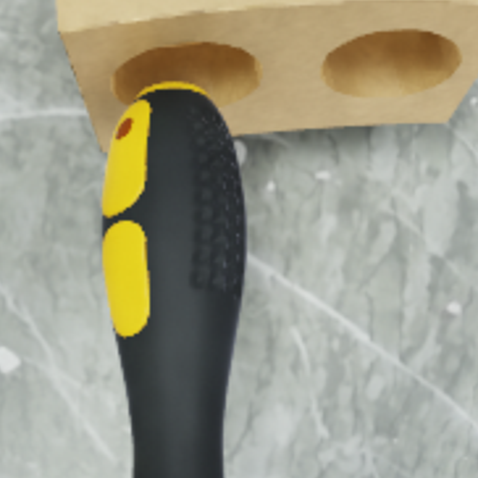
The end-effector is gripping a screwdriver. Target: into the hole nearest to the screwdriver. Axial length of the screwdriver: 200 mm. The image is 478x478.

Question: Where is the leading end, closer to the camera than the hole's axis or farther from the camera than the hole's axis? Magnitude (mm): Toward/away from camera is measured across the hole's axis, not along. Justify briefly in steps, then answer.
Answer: Leading end at [172, 99], hole at [187, 80]
Gap along the axis ≈ 3.9 mm
Pushed straight in, it lands at [170, 85]
Its miss has a component of 2.7 px farther from the camera
Scale that way ≈ 2.04 px/mm
Offset = 2.7 / 2.04 = 1.3 mm
Answer: farther, 1.3 mm
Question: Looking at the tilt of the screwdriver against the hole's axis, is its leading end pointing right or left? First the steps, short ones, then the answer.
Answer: Leading end at [172, 99]
50 mm back along its center line: [175, 293]
If it were straight, that would be at [199, 296]
The difference has a component of 22.8 px left
At about 4.61 px/mm, that's 22.8 / 4.61 = 4.9 mm
Its rear end leans asin(4.9 / 50) = 6° that way, so its leading end points right
Answer: right
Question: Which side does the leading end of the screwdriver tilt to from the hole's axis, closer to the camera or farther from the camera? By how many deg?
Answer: farther, 5°
